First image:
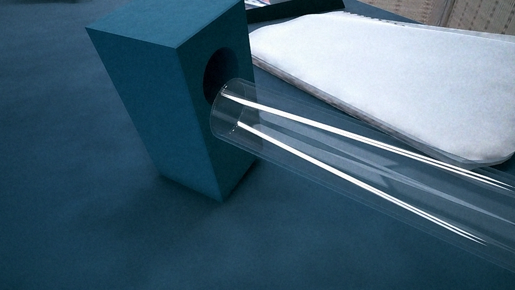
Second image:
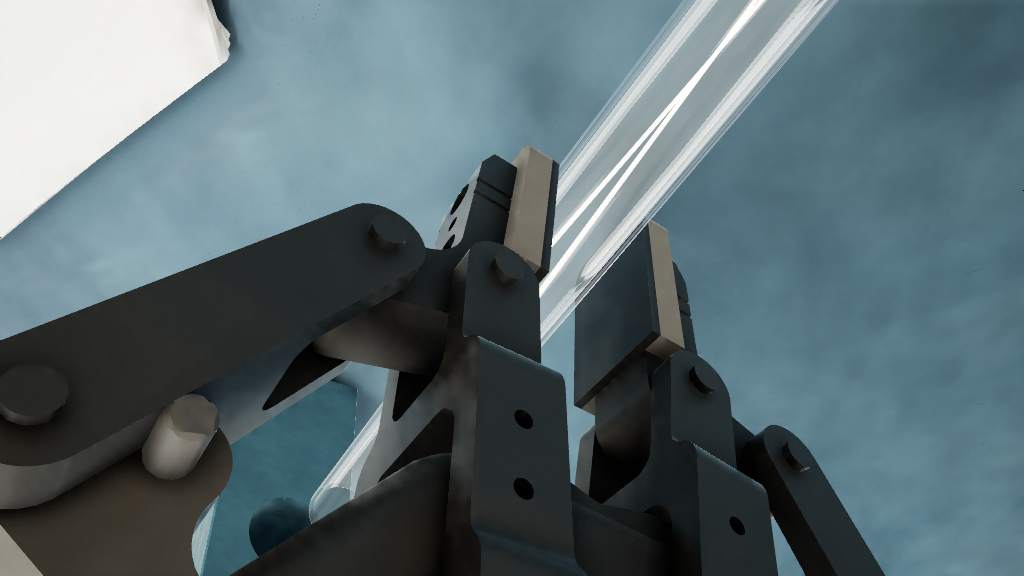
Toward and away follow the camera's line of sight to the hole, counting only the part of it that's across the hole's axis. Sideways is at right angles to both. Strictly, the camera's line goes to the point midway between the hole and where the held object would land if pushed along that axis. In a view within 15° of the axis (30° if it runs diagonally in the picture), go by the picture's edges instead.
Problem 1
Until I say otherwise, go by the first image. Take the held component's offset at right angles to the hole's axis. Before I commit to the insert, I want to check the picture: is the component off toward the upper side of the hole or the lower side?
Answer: It's off toward the lower side in the picture.
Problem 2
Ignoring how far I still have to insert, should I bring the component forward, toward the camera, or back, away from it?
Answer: I should bring it back.
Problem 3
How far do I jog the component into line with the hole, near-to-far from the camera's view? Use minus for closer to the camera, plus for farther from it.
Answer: +6.6 mm
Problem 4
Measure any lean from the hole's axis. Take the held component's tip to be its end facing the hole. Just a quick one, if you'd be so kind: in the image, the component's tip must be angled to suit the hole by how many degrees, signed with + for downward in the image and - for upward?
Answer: +4°
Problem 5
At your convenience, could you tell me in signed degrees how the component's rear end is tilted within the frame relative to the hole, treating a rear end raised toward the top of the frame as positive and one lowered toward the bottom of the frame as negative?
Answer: -4°
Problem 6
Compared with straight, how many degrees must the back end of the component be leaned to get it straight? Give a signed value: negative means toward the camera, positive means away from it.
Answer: -2°
